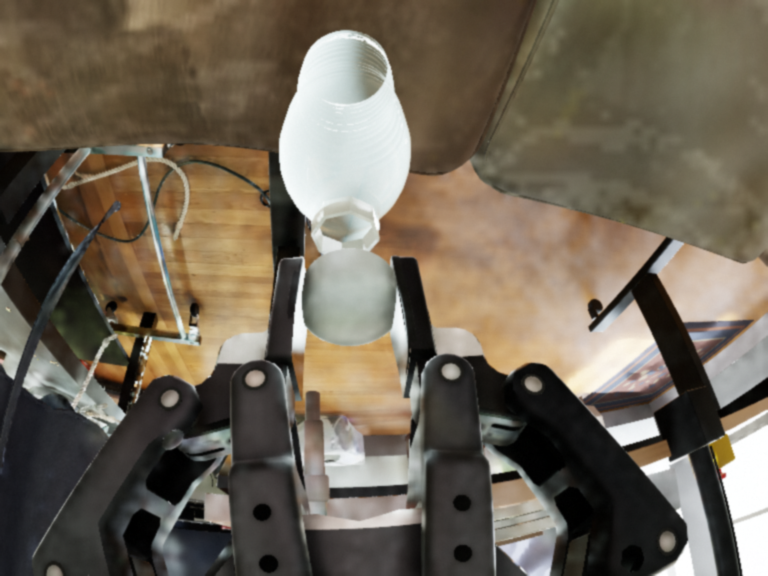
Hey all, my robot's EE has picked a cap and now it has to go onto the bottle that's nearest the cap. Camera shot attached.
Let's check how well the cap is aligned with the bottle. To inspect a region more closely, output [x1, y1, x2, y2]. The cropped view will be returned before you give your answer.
[270, 180, 440, 350]
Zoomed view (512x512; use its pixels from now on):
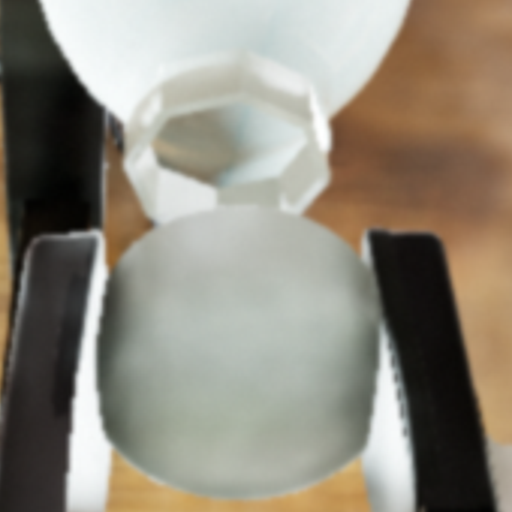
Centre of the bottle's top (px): [227, 172]
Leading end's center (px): [239, 325]
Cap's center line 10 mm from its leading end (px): [241, 389]
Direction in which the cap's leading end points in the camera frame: [-0.09, -0.62, 0.78]
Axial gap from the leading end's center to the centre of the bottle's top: 24 mm
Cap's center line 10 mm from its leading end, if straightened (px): [243, 405]
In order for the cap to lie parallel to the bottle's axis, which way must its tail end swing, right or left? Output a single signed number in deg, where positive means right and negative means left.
1
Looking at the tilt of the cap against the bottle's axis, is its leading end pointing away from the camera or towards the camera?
Away
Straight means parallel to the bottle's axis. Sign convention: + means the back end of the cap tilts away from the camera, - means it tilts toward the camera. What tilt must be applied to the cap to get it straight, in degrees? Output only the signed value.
+13
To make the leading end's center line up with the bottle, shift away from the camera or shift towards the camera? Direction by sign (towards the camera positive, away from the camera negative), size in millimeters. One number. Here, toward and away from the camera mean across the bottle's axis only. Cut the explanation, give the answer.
-2
